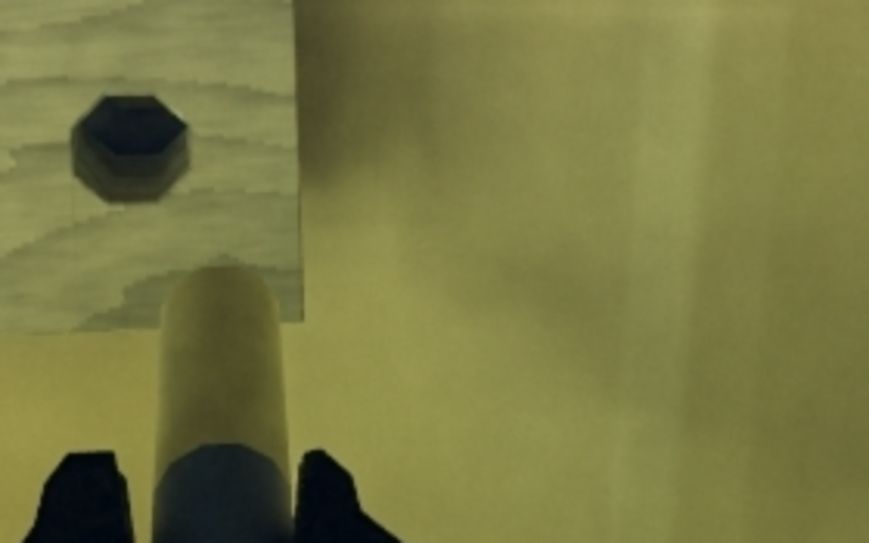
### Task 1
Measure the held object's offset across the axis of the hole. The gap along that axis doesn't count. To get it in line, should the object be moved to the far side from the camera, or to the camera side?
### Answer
To the far side from the camera, 2.6 mm.

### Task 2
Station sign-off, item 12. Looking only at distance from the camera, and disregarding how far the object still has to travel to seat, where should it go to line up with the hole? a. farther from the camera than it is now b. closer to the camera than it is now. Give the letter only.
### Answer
a

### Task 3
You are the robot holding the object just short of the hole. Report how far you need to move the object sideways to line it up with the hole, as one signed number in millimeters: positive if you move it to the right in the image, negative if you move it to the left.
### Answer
-7.9 mm

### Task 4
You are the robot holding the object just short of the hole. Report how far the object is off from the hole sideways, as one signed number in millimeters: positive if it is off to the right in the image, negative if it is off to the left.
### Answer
+7.9 mm

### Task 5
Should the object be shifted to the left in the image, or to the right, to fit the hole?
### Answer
It should be shifted to the left.
